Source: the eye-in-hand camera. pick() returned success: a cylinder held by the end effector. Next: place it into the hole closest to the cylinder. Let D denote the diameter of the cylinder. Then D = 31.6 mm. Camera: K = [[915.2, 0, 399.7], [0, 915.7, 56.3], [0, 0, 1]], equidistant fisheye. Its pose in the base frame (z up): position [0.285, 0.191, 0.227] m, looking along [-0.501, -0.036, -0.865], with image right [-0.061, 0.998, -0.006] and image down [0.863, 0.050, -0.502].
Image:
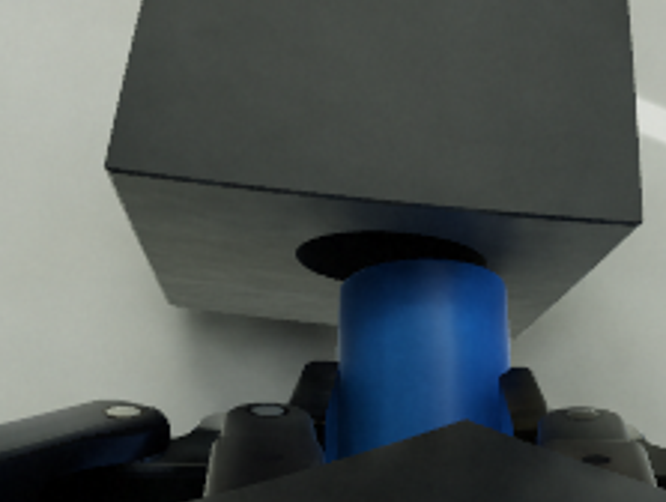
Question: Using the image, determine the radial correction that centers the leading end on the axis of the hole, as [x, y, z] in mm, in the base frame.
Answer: [0.0, -6.3, 1.6]
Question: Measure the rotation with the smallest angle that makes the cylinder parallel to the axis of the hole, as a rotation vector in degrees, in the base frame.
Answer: [0, 6, -3]
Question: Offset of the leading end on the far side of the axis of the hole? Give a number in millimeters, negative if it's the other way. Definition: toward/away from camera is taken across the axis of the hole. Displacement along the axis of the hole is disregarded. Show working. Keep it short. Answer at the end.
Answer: Leading end at (422, 289), hole at (390, 262)
Gap along the axis ≈ 4.5 mm
Pushed straight in, it lands at (423, 266)
Its miss has a component of 2.3 px away from the camera
Scale that way ≈ 1.54 px/mm
Offset = 2.3 / 1.54 = 1.5 mm
Final answer: +1.5
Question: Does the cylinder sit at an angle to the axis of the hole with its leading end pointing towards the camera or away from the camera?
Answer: Away
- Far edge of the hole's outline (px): (390, 288)
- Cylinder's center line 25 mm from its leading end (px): (423, 418)
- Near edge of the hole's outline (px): (391, 231)
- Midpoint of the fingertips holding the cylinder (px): (424, 421)
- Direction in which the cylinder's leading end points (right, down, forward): [0.00, -0.81, 0.59]
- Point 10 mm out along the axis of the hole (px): (387, 313)
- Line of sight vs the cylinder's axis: 69°
